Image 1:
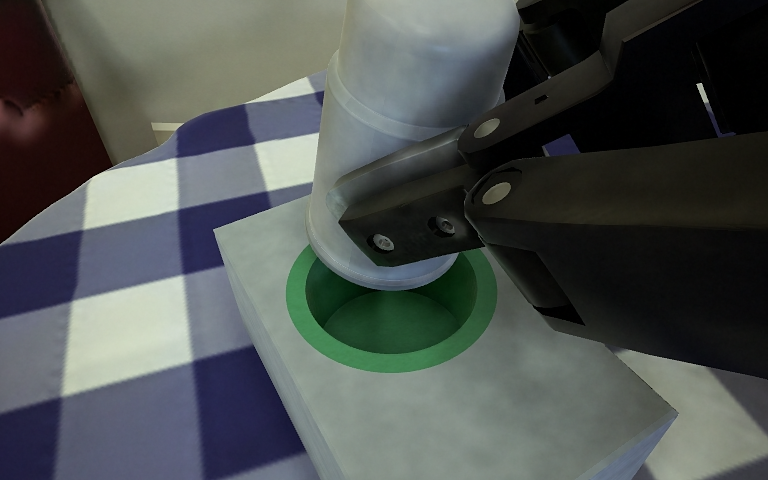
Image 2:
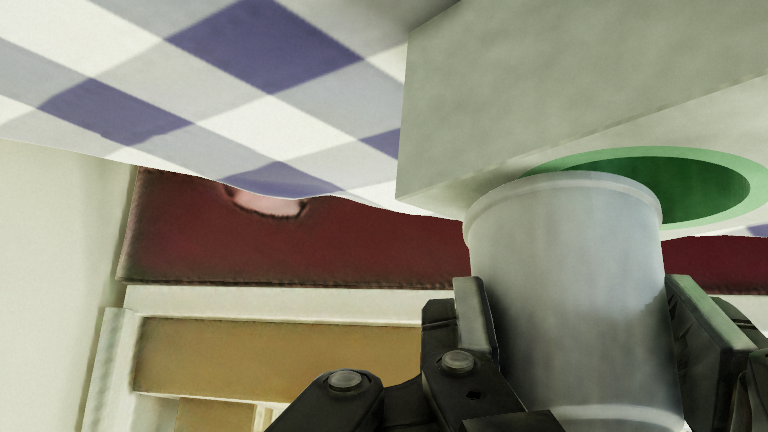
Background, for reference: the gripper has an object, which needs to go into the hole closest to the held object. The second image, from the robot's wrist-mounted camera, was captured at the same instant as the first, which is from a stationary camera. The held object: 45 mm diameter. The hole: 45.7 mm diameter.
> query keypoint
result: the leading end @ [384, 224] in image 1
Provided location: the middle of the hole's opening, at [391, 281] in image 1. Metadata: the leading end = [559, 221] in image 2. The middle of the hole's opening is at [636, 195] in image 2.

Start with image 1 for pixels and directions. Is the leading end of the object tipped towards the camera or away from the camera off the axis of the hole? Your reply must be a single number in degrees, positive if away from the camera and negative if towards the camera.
8
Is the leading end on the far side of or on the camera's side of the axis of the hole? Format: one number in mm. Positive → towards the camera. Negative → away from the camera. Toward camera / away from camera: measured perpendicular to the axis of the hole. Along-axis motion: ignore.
-17
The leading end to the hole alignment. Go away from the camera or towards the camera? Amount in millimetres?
17 mm towards
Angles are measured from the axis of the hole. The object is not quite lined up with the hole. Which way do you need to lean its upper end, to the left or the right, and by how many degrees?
To the left, 10°
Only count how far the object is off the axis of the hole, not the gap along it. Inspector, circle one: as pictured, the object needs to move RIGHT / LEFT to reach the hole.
Right
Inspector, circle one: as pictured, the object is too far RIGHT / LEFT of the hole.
Left
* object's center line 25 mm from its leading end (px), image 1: [399, 160]
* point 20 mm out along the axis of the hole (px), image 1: [390, 226]
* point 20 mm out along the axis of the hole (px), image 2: [638, 282]
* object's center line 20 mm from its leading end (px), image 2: [568, 301]
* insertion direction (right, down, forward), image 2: [0.08, -0.95, 0.30]
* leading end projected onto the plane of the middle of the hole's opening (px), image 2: [559, 201]
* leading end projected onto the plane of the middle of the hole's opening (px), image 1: [384, 237]
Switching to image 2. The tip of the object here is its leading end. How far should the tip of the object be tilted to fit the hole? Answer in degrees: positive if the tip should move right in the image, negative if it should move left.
+7°
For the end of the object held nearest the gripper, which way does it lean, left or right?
right
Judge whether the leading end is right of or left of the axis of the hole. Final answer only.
left
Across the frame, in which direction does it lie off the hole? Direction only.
left
